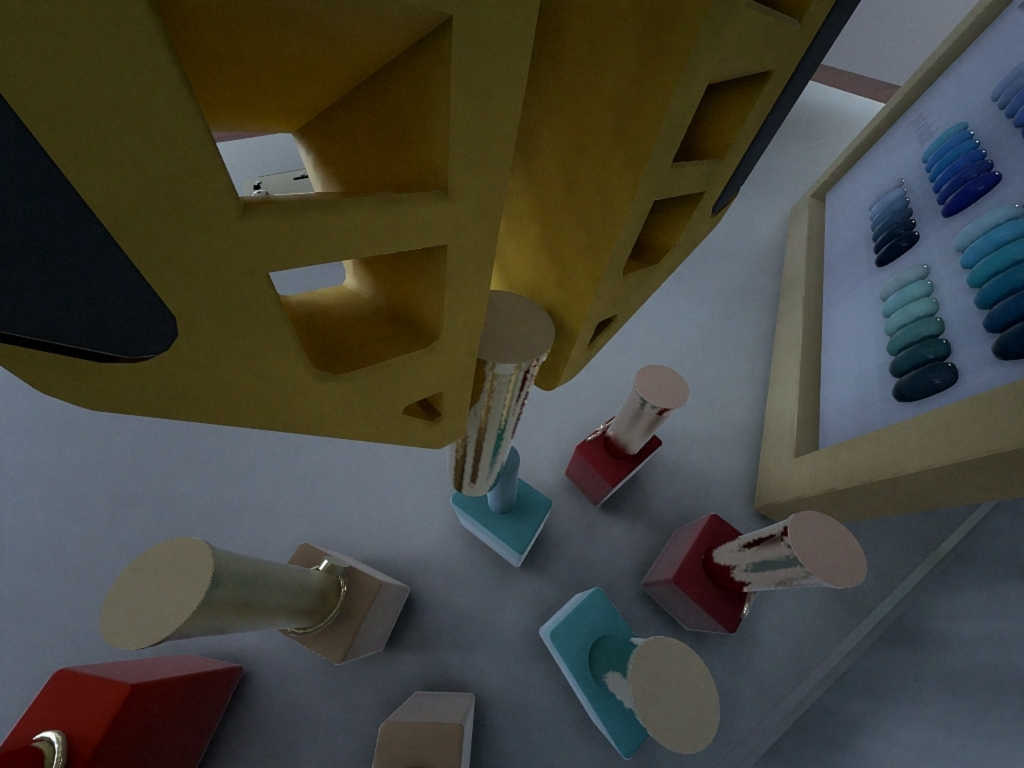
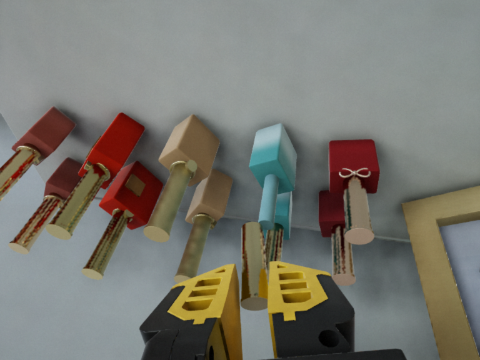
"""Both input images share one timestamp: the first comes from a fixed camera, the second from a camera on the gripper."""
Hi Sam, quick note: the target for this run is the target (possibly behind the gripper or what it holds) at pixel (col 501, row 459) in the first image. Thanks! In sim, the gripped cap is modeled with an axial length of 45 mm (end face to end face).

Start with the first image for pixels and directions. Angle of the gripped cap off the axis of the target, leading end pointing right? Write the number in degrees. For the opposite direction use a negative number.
-9
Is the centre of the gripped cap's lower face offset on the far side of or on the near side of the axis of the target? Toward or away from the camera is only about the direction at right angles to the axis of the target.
near side
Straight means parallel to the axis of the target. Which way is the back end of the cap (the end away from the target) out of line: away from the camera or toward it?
Away from the camera
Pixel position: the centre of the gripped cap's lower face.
(474,470)
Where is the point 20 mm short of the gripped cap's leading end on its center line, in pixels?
(482,424)
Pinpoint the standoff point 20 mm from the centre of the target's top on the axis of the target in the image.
(501,422)
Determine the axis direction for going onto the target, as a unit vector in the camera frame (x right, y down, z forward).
[-0.02, 0.56, 0.83]
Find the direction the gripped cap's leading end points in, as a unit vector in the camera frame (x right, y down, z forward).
[-0.17, 0.63, 0.75]
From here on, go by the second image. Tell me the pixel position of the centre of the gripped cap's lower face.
(252,228)
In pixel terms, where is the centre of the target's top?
(265,225)
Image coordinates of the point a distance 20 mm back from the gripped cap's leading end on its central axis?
(253,258)
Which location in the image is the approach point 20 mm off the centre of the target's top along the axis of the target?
(261,255)
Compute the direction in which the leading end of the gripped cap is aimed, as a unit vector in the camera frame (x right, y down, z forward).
[-0.01, -0.71, 0.71]
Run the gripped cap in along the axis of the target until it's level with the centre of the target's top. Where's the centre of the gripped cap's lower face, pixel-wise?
(253,224)
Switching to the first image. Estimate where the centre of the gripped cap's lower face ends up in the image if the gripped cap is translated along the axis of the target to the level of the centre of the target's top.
(475,474)
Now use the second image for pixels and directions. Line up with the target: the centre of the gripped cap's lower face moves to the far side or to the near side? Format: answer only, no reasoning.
near side
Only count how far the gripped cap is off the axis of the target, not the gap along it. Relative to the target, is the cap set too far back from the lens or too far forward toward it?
Too far back from the lens, 1 mm.
